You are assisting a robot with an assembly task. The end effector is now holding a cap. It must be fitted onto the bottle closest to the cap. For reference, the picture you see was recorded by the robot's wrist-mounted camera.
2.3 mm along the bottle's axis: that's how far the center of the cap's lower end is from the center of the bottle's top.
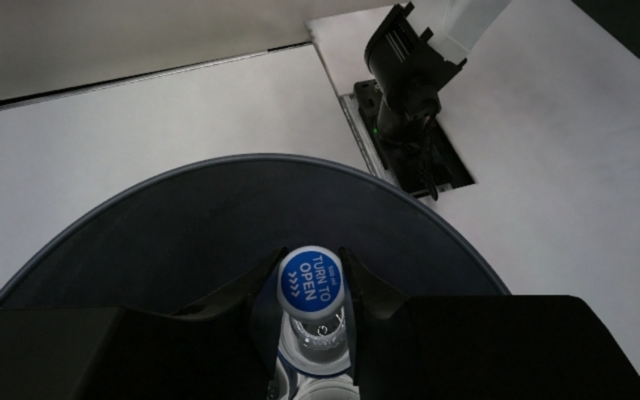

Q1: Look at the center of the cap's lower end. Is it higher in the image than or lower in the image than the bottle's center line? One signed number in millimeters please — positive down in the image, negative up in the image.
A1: -9.3
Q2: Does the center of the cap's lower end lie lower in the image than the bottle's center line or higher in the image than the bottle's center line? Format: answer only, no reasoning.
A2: Higher
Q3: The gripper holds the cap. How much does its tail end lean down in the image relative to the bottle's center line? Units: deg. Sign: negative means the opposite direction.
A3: -1
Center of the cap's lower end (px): x=313, y=287
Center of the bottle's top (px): x=319, y=309
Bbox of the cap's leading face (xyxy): [279, 254, 347, 324]
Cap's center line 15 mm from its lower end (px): x=311, y=280
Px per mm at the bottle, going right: 2.2
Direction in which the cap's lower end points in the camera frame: [0.04, 0.46, 0.89]
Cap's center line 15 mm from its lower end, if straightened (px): x=311, y=281
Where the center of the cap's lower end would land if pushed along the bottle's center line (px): x=313, y=288
